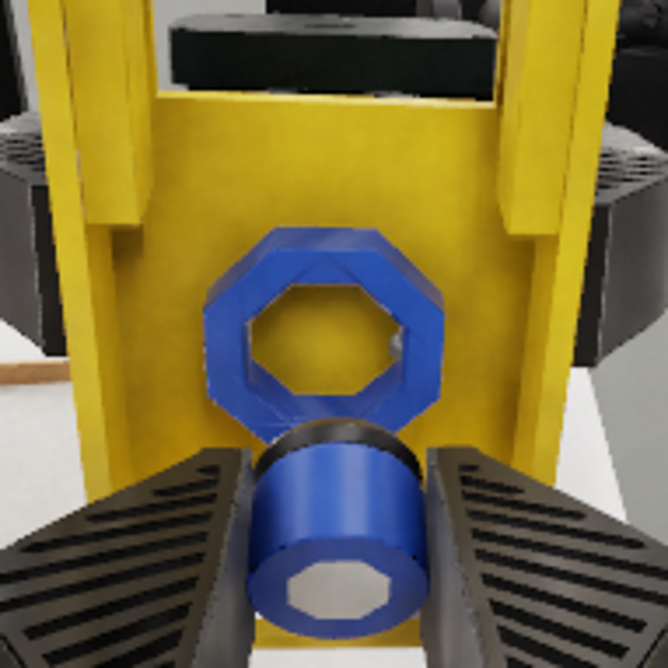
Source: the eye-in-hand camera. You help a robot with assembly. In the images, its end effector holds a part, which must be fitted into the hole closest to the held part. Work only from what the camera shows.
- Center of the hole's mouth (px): (324, 357)
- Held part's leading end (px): (337, 466)
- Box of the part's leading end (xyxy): [257, 412, 417, 515]
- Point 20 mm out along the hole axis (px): (323, 430)
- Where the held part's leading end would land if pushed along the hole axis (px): (337, 353)
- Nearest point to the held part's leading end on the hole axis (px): (322, 470)
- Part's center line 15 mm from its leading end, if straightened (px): (338, 538)
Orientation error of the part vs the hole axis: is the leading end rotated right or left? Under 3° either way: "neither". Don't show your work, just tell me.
neither
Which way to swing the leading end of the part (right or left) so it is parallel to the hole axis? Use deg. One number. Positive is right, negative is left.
0
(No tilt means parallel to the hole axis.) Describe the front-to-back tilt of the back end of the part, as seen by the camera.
Leaning away from the camera
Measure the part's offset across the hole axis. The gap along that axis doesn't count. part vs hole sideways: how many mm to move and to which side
2 mm, left
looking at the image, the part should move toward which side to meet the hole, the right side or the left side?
the left side
